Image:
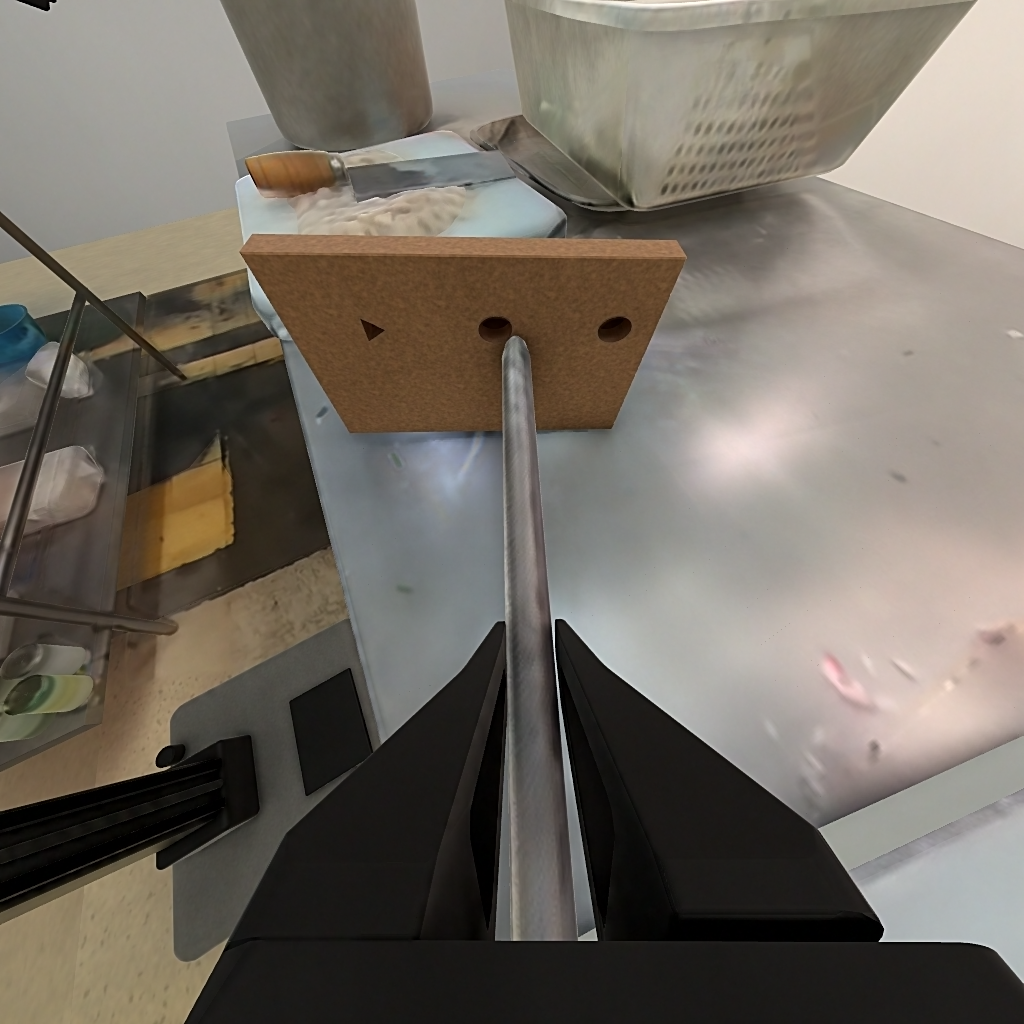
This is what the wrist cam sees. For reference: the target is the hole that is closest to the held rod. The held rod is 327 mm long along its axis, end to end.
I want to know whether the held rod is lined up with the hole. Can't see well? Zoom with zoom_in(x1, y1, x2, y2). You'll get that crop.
zoom_in(470, 290, 600, 420)
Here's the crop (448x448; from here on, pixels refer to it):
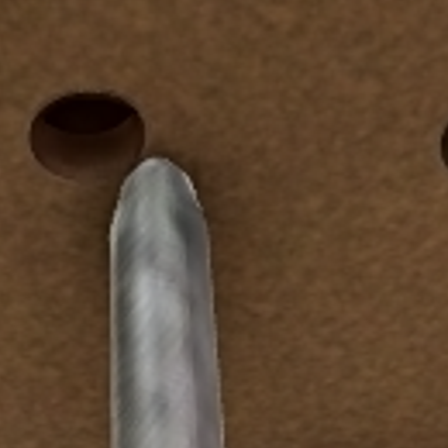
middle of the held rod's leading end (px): (155, 170)
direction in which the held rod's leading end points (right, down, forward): [-0.03, -0.91, 0.40]
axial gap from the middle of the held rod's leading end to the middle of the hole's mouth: 1.8 mm
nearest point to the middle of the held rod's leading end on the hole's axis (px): (87, 146)
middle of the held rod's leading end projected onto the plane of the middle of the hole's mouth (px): (155, 162)

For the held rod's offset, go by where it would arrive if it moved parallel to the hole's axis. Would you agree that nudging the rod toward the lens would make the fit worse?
No

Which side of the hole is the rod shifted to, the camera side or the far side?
The far side, 4.6 mm.

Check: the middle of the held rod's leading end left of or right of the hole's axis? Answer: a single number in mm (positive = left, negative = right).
-10.1

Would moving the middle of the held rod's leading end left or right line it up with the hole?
left

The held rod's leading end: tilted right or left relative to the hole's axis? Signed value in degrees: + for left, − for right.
-1

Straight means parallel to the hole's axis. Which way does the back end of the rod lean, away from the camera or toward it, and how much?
Away from the camera, 4 degrees.
